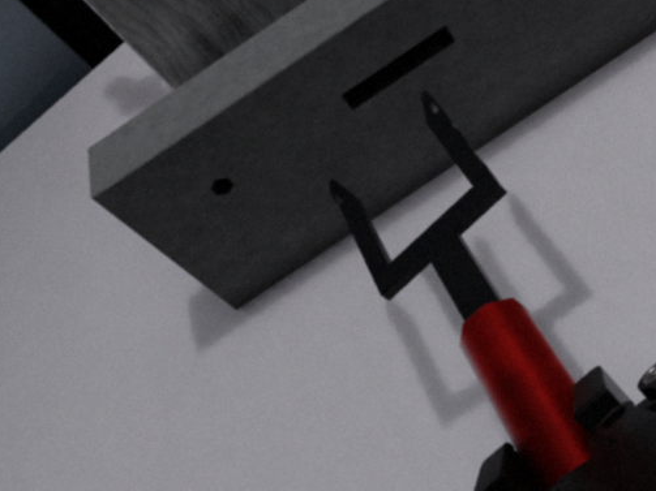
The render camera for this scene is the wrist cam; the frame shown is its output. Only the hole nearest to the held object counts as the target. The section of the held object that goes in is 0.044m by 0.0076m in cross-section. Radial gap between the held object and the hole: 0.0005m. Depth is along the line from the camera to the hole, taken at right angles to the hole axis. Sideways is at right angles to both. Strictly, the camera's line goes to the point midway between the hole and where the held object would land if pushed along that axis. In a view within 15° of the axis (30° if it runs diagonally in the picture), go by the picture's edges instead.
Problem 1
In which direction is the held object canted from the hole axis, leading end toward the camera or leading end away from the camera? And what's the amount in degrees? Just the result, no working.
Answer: away, 4°
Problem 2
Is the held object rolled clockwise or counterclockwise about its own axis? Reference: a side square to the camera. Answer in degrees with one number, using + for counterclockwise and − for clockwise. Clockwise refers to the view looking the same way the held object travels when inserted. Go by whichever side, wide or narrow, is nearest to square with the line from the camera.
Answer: +16
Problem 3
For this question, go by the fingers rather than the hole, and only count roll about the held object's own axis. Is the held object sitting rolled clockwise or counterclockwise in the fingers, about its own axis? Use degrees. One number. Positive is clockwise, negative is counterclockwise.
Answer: 0
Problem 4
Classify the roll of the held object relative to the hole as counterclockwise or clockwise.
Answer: counterclockwise
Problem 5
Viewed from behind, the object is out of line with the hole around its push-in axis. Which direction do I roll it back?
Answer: Clockwise
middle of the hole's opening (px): (398, 68)
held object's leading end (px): (379, 139)
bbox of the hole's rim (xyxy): [340, 24, 455, 110]
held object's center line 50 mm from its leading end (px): (439, 237)
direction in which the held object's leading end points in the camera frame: [-0.33, -0.50, 0.80]
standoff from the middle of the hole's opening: 30.2 mm
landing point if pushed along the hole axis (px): (351, 90)
